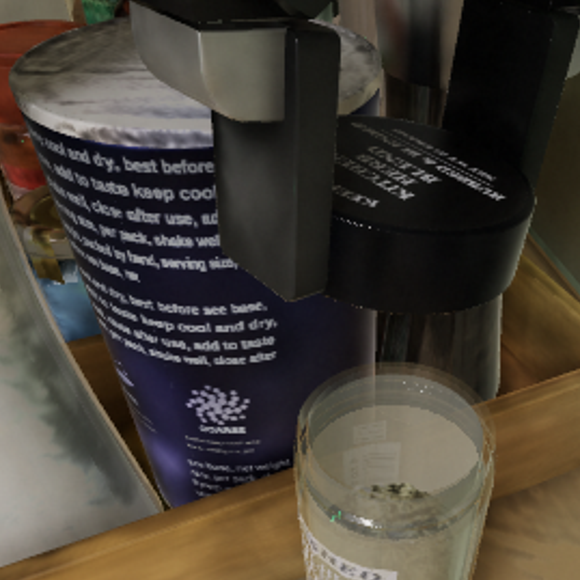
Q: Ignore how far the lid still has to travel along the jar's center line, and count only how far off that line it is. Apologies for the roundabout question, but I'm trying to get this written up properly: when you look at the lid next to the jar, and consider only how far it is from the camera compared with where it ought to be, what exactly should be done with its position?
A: Move it closer to the camera
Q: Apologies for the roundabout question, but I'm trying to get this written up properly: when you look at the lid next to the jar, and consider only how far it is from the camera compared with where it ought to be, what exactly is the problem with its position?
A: It's too far from the camera
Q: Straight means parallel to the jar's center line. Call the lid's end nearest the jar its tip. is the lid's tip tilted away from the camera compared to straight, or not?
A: no
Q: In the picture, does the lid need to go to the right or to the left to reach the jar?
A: It needs to go to the right.
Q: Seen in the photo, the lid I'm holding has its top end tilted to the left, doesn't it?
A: No
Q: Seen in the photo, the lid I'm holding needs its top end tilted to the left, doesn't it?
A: Yes
